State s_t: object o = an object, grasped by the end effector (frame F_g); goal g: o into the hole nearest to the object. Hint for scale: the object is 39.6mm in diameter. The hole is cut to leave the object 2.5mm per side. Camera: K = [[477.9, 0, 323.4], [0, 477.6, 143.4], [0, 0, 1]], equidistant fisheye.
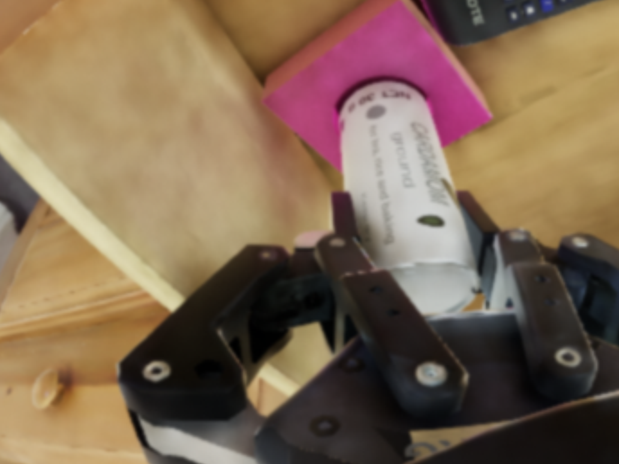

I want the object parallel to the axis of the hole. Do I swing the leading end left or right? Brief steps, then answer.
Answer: Leading end at (384, 118)
50 mm back along its center line: (401, 203)
If it were straight, that would be at (392, 201)
The difference has a component of 7.9 px right
At about 2.78 px/mm, that's 7.9 / 2.78 = 2.8 mm
Its rear end leans asin(2.8 / 50) = 3° that way, so its leading end points left
So: Right
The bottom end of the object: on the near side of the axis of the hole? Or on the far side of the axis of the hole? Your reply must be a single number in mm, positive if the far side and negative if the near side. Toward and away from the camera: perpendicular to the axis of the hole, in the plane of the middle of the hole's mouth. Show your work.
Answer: Leading end at (384, 118), hole at (382, 118)
Gap along the axis ≈ 2.9 mm
Pushed straight in, it lands at (383, 114)
Its miss has a component of 4.1 px to the near side
Scale that way ≈ 1.81 px/mm
Offset = 4.1 / 1.81 = 2.3 mm
So: -2.3
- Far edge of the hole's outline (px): (387, 156)
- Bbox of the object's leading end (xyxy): [339, 80, 428, 151]
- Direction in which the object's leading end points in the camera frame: [-0.03, -0.65, 0.76]
